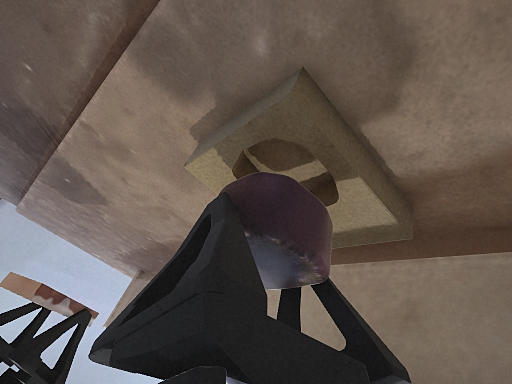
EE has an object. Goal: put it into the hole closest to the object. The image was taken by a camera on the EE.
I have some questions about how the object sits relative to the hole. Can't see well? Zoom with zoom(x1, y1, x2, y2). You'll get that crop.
zoom(170, 90, 370, 290)
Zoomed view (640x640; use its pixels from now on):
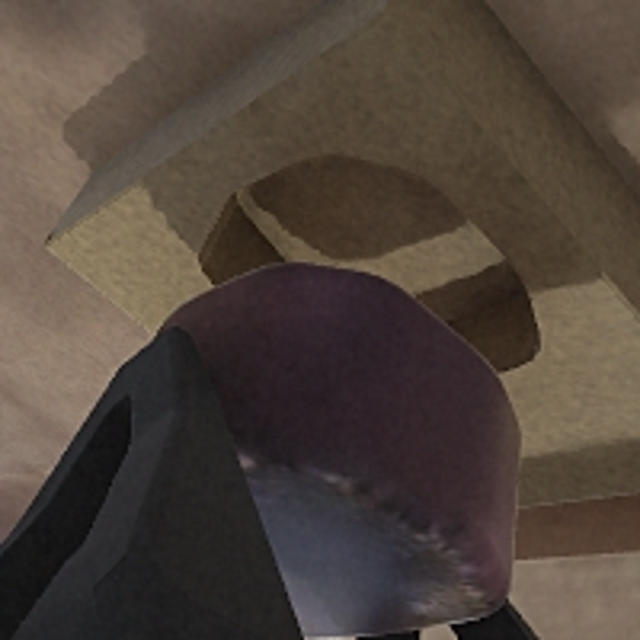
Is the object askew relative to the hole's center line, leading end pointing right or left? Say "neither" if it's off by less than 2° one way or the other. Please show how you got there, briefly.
Leading end at [327, 388]
30 mm back along its center line: [293, 535]
If it were straight, that would be at [272, 531]
The difference has a component of 20.9 px right
At about 6.03 px/mm, that's 20.9 / 6.03 = 3.5 mm
Its rear end leans asin(3.5 / 30) = 7° that way, so its leading end points left
Answer: Left
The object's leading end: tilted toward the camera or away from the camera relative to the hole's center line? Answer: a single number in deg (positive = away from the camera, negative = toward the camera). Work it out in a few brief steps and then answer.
If it were straight, the object would be seen about 58° from end-on
It's seen about 56° from end-on
Its rear end leans 58 - 56 = 2° toward the camera, so its leading end points away from the camera
Answer: 2
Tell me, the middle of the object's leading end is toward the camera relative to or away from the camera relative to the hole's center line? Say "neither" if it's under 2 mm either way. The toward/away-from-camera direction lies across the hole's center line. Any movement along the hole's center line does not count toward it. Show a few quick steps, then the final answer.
Leading end at [327, 388], hole at [359, 300]
Gap along the axis ≈ 22.6 mm
Pushed straight in, it lands at [361, 299]
Its miss has a component of 1.7 px toward the camera
Scale that way ≈ 3.08 px/mm
Offset = 1.7 / 3.08 = 0.6 mm
Answer: neither
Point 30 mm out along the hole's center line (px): [312, 421]
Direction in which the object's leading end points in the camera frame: [0.22, -0.77, 0.60]
